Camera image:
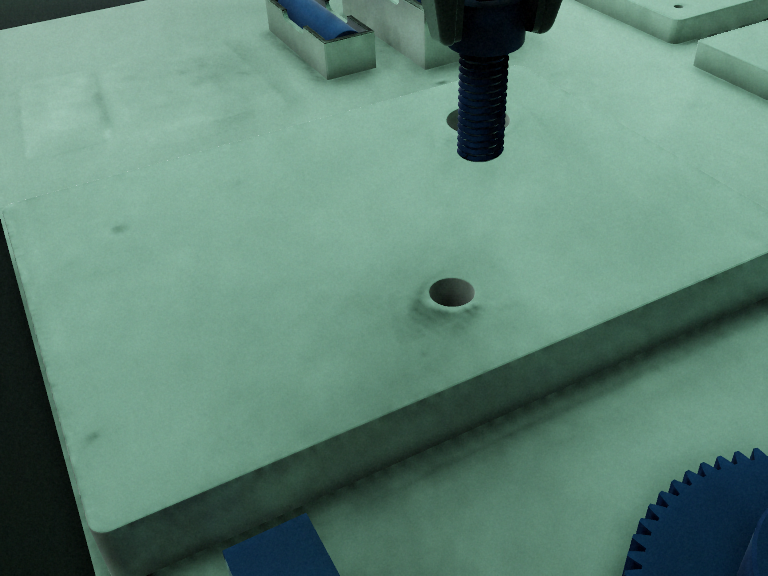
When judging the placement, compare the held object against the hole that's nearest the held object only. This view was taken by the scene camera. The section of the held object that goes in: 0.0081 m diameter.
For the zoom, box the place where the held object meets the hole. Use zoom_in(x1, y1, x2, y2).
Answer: zoom_in(220, 0, 660, 440)
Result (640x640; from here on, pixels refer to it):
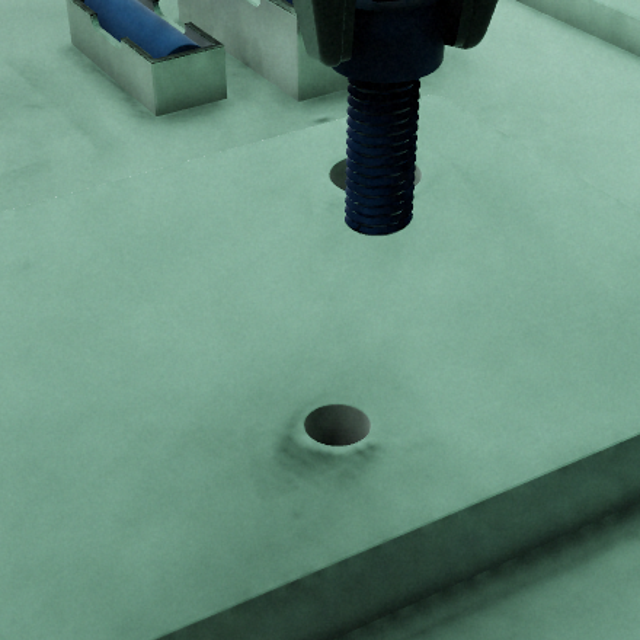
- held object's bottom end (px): [378, 220]
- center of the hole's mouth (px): [337, 424]
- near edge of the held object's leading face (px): [378, 238]
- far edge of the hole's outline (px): [338, 403]
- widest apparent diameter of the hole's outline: 65 px
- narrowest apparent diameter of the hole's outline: 41 px
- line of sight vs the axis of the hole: 51 deg
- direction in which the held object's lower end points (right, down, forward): [0.04, 0.77, 0.63]
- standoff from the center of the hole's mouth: 30.2 mm
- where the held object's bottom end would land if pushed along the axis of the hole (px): [371, 415]

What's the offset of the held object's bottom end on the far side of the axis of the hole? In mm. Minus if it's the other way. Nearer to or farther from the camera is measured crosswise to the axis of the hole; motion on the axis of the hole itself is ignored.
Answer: 2.1

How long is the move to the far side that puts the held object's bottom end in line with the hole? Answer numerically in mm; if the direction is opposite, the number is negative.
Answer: -2.1

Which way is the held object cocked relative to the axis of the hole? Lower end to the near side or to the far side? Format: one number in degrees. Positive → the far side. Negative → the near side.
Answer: 1

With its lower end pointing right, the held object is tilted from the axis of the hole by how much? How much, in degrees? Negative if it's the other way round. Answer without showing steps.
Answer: 0

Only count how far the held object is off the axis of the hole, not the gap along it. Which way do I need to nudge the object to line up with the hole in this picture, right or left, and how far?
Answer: Left, 4.7 mm

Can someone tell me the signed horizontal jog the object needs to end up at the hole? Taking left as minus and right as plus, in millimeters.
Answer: -4.7 mm
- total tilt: 1 deg
